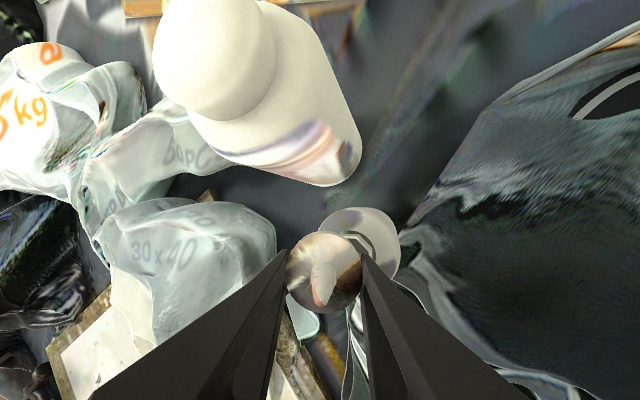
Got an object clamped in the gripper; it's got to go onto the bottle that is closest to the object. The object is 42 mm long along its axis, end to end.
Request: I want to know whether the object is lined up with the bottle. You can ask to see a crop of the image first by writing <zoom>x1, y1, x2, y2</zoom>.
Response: <zoom>260, 160, 450, 350</zoom>
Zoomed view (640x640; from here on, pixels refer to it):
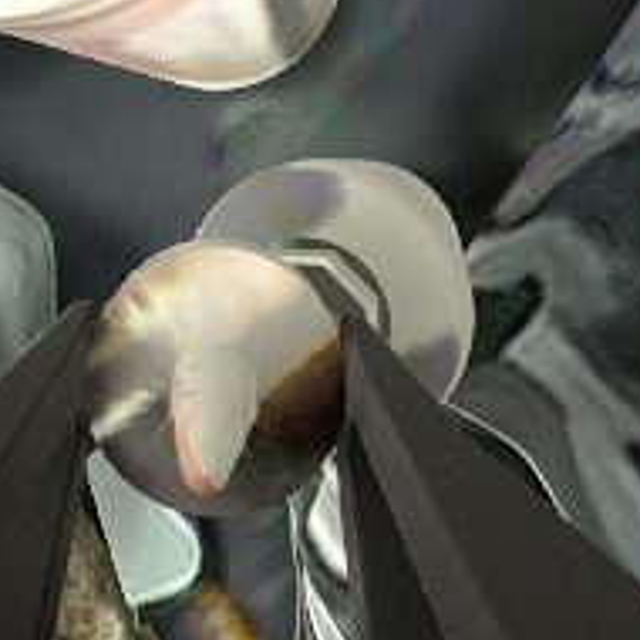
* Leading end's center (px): x=216, y=356
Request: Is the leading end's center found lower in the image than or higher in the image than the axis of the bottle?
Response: Higher
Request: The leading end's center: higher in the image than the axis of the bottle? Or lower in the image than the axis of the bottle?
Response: Higher
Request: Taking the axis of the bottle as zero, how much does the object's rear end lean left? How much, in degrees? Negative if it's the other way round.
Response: -14.9
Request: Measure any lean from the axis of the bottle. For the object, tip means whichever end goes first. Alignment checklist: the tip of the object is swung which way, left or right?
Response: left
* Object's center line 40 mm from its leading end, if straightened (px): x=107, y=456
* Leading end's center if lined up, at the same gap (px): x=262, y=376
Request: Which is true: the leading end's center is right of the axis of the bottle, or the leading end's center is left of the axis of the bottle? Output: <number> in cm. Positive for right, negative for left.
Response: -0.72
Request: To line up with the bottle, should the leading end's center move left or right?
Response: Right
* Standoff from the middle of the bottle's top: 2.75 cm
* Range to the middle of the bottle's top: 14.5 cm
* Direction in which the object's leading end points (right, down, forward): [0.05, 0.02, 1.00]
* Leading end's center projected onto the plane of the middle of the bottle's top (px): x=257, y=319
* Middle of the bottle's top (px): x=294, y=334
